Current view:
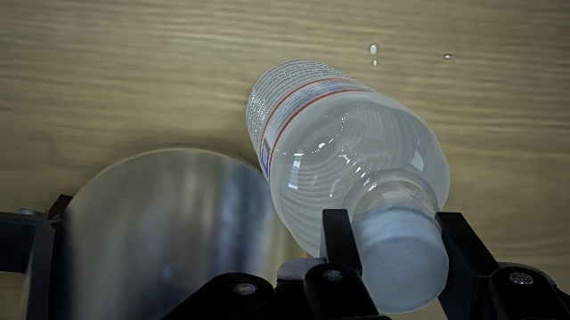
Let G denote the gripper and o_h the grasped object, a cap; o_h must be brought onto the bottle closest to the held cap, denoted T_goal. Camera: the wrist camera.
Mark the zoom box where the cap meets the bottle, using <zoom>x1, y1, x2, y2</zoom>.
<zoom>290, 120, 490, 320</zoom>
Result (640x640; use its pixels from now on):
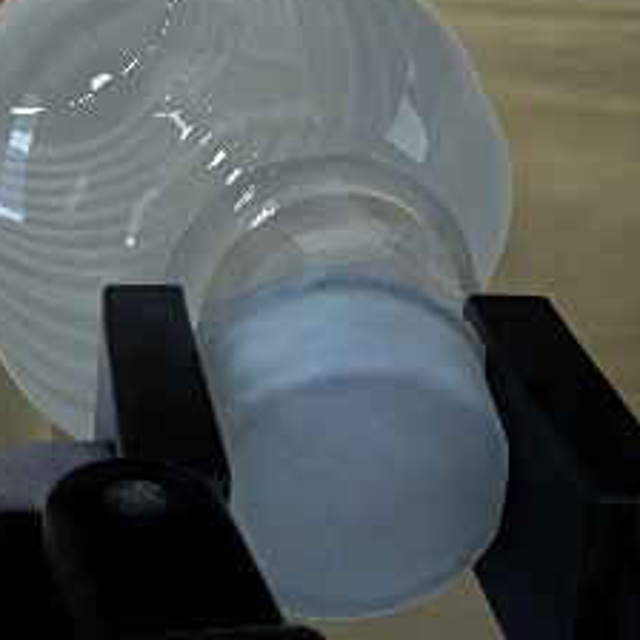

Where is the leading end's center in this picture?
(324, 410)

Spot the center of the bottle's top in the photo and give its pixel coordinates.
(357, 354)

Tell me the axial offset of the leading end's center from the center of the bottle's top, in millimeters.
6.4 mm

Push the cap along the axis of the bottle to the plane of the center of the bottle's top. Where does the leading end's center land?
(302, 381)

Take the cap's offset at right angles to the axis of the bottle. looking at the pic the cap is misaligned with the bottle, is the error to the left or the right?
to the left

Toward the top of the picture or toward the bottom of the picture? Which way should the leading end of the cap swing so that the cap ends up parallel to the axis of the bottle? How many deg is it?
Down, 13°

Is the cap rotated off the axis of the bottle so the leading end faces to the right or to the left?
Right

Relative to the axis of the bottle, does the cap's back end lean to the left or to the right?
Left

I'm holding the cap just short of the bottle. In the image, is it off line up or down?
down
